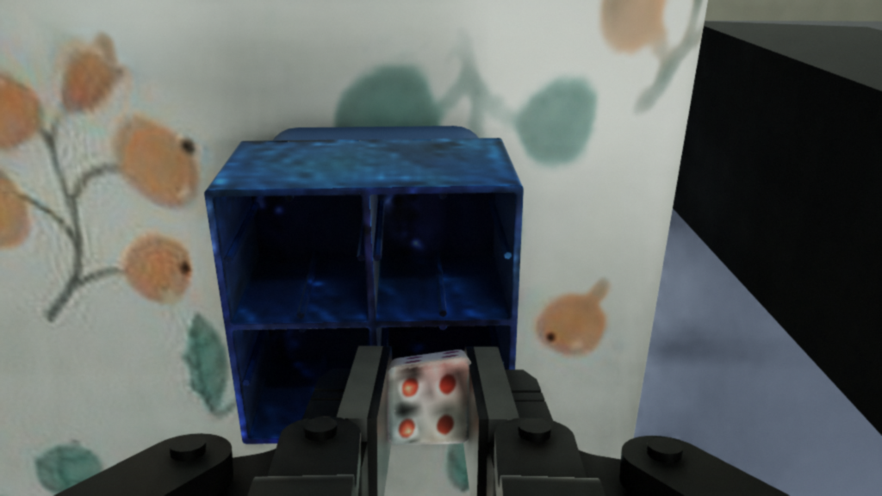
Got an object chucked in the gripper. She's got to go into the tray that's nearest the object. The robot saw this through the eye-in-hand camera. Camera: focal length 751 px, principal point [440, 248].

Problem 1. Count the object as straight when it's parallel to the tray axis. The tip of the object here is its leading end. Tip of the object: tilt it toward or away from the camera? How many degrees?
Toward, 26°

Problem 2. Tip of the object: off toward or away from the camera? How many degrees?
Away, 26°

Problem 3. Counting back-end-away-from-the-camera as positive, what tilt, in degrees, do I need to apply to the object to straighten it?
26 degrees

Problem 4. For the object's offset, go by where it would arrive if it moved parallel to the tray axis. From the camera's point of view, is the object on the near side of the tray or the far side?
The near side.

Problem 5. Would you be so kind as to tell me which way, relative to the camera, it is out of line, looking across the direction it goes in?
Toward the camera

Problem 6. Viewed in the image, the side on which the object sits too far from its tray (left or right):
Left

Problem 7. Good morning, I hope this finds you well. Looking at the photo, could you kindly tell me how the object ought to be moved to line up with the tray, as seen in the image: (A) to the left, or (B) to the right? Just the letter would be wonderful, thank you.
B

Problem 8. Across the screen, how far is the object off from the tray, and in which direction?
3 mm to the left
